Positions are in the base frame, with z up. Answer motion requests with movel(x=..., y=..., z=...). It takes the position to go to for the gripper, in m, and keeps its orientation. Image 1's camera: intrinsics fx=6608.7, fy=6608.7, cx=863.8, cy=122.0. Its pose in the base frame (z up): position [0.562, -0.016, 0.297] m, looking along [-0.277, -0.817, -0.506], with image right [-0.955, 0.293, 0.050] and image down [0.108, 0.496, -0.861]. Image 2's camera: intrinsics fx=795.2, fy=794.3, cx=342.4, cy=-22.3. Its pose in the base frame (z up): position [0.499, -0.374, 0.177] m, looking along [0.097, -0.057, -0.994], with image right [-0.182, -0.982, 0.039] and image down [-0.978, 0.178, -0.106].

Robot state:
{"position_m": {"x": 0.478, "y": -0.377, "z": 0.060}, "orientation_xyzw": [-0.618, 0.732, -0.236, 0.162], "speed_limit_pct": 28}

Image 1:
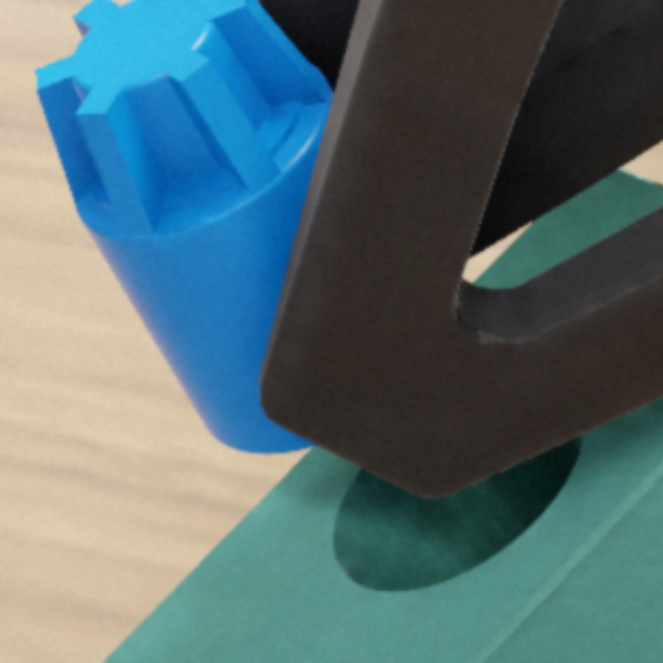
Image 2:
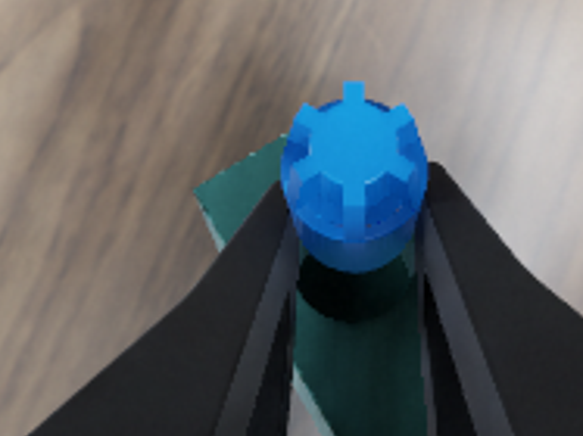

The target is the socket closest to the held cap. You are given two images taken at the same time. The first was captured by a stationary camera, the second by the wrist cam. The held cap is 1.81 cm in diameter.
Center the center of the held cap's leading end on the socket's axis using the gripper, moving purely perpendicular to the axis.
movel(x=0.476, y=-0.376, z=0.061)
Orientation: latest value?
[-0.618, 0.732, -0.236, 0.162]
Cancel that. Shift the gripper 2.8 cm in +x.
movel(x=0.506, y=-0.377, z=0.060)
